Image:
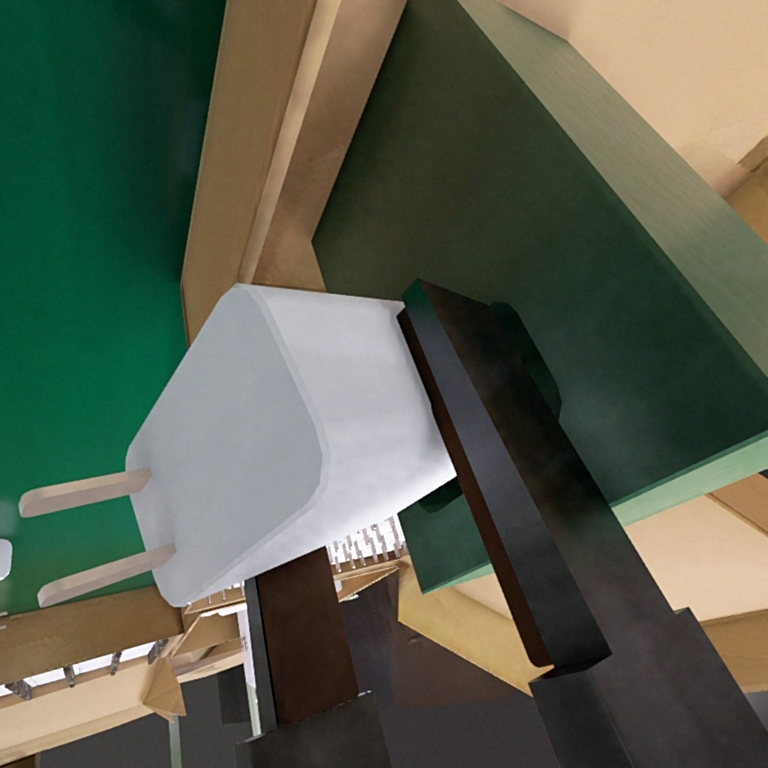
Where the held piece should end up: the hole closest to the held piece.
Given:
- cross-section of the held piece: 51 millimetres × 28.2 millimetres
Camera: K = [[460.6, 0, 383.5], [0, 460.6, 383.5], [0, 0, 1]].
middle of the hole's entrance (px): [458, 417]
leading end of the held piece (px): [416, 422]
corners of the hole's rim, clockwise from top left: [502, 286], [575, 416], [423, 521], [388, 418]
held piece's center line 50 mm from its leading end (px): [193, 468]
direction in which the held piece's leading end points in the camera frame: [0.66, -0.06, 0.75]
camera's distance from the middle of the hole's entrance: 10.4 cm
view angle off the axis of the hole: 50°
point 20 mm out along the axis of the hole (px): [381, 422]
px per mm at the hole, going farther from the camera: 2.9
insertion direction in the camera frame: [0.86, -0.01, 0.51]
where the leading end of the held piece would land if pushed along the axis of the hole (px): [451, 419]
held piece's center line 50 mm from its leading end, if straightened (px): [161, 438]

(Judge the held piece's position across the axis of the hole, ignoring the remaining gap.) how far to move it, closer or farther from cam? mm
closer, 2.6 mm

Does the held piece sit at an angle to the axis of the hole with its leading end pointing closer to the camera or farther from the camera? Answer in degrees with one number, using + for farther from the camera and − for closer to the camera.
18

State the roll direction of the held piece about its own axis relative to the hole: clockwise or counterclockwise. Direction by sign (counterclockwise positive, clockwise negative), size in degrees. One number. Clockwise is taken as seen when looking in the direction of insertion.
-1

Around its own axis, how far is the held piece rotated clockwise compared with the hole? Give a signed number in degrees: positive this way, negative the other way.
1

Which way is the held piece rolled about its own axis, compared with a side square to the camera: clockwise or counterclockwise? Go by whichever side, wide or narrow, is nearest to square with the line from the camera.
counterclockwise

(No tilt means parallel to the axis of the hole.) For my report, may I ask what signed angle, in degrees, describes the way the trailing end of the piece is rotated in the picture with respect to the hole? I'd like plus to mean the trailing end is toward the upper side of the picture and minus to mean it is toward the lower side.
-5°

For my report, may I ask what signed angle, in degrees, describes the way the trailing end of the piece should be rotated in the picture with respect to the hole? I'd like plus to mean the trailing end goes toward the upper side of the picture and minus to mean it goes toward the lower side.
+5°
